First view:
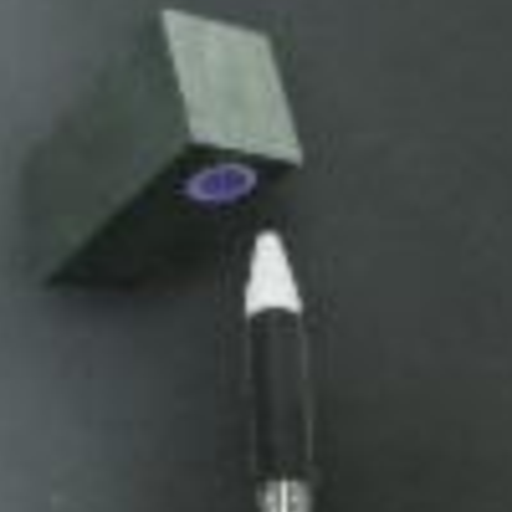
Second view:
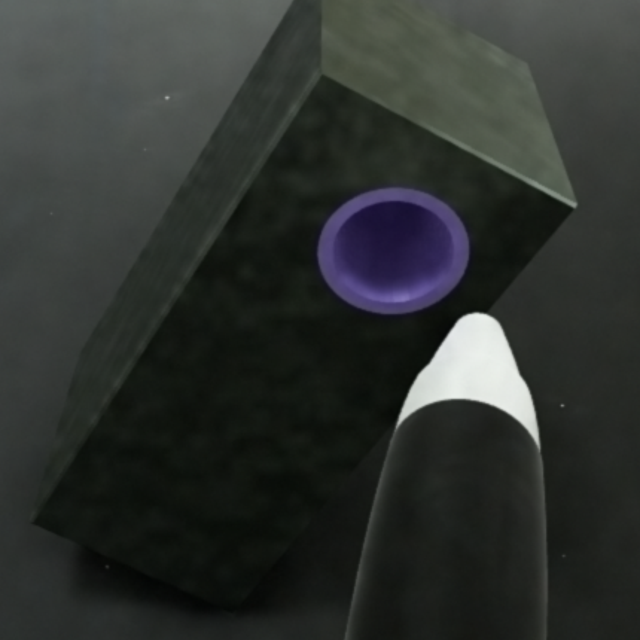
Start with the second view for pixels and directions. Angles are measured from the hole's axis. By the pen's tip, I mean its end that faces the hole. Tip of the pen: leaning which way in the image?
Right
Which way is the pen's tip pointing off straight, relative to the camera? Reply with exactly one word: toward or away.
away
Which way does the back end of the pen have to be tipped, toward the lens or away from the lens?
Away from the lens
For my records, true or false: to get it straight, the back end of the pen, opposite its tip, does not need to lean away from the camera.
False
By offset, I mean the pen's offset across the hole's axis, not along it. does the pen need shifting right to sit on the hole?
no
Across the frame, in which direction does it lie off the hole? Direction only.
right
